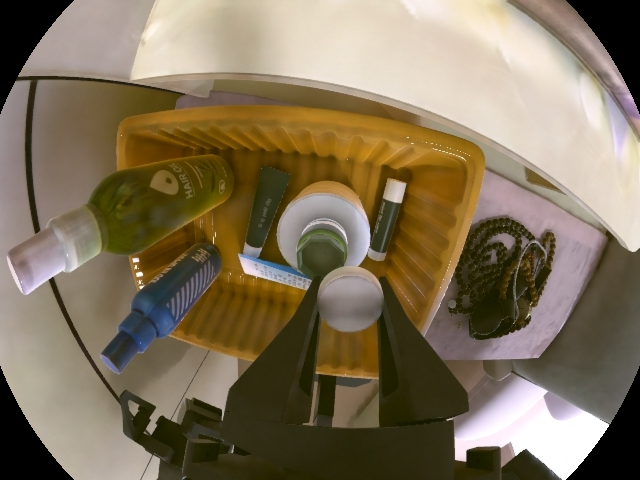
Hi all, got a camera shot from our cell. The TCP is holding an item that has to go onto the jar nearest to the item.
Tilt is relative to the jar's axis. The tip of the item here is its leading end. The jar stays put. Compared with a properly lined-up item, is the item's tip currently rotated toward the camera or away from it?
The tip is rotated 11° away from the camera.

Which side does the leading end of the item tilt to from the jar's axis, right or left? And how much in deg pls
Right, 1°

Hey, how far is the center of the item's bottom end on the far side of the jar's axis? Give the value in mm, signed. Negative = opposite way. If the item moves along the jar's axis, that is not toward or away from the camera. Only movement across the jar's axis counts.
+10.9
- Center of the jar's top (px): (320, 261)
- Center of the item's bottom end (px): (350, 296)
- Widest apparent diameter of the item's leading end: 64 px
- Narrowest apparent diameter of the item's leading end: 58 px
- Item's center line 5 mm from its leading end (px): (350, 300)
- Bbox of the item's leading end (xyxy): [318, 265, 382, 323]
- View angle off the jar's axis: 27°
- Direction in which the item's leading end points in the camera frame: [0.10, -0.19, 0.98]
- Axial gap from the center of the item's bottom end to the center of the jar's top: 14.2 mm
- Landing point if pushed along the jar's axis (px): (349, 281)
